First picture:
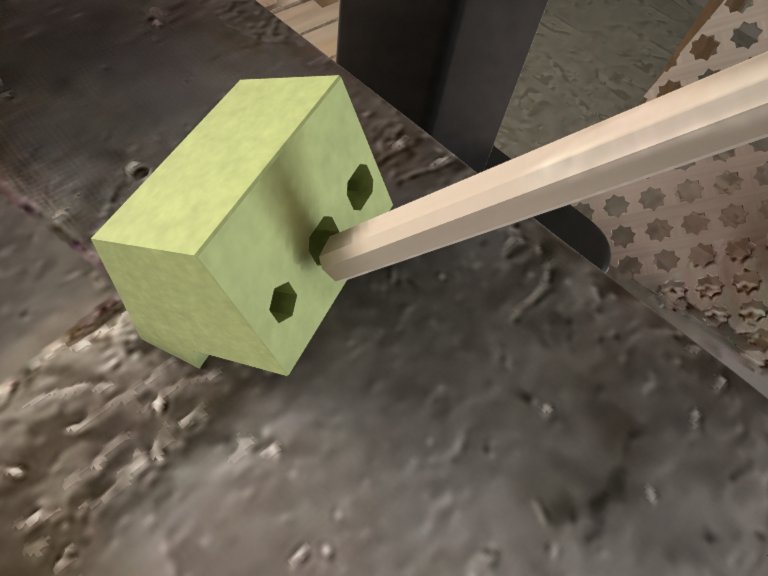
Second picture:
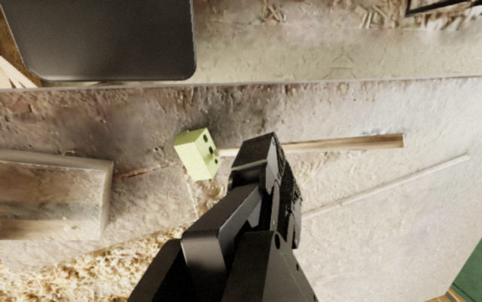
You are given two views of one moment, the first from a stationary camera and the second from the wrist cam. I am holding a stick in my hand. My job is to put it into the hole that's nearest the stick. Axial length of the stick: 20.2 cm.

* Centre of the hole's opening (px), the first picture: (324, 240)
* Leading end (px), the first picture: (337, 258)
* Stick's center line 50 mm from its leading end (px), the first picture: (526, 186)
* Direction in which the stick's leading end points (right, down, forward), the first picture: [-0.71, 0.22, 0.67]
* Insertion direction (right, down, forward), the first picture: [-0.85, -0.14, 0.51]
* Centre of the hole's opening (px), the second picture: (211, 150)
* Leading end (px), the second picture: (216, 152)
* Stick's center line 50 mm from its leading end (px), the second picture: (242, 150)
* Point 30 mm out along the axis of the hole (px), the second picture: (230, 146)
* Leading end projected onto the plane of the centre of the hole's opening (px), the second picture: (212, 153)
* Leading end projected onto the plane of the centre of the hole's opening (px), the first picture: (314, 255)

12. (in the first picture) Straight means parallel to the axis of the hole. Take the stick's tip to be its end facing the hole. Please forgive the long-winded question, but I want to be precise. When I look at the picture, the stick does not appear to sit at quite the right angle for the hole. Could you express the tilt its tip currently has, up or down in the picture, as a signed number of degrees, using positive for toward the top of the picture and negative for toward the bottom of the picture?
-20°

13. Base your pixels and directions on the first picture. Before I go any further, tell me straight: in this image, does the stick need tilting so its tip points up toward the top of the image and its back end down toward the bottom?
Yes

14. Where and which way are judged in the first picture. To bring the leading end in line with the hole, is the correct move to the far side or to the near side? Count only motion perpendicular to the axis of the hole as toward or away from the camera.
Far side

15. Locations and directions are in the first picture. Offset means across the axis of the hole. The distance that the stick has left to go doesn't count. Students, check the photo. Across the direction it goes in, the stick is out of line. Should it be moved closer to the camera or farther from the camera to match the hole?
Farther

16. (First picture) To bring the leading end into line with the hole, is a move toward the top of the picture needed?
Yes

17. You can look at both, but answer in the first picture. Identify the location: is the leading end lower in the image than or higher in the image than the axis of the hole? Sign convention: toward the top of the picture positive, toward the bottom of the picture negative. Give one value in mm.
-3.7

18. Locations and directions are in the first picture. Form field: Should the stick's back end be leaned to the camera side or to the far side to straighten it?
The back end should be leaned 14° to the far side.
